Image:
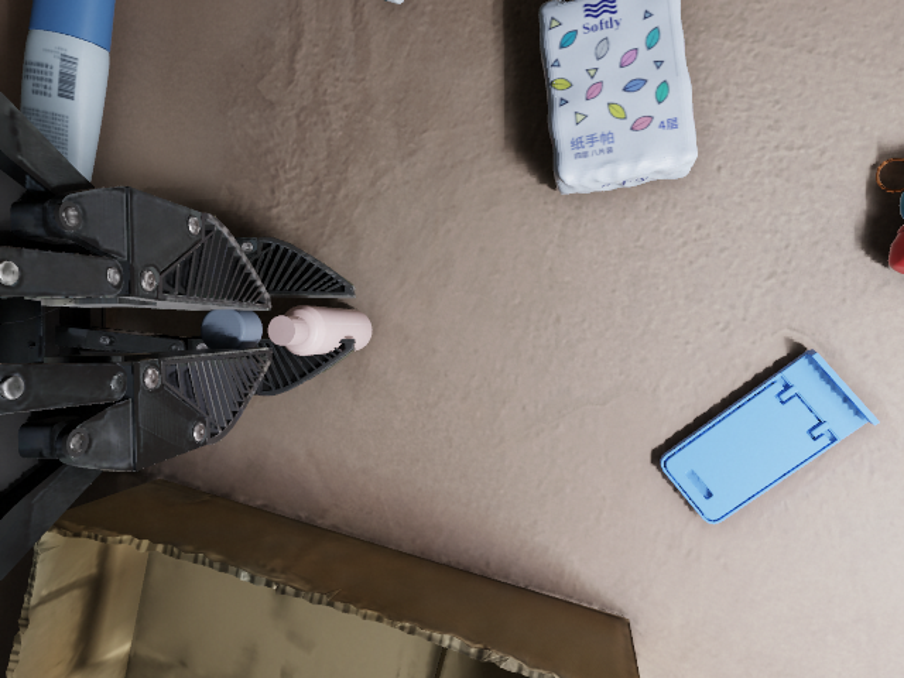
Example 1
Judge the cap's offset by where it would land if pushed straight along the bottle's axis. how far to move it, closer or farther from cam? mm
closer, 2.5 mm
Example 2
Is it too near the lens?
No
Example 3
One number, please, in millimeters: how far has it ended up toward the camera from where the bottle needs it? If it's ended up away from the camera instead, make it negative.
-2.5 mm
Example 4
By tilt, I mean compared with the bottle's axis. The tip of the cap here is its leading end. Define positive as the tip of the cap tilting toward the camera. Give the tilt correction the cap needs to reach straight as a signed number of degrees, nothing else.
9
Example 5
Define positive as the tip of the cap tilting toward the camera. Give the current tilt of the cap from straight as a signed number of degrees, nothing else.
-9
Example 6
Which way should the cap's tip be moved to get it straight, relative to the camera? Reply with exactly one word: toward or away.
toward
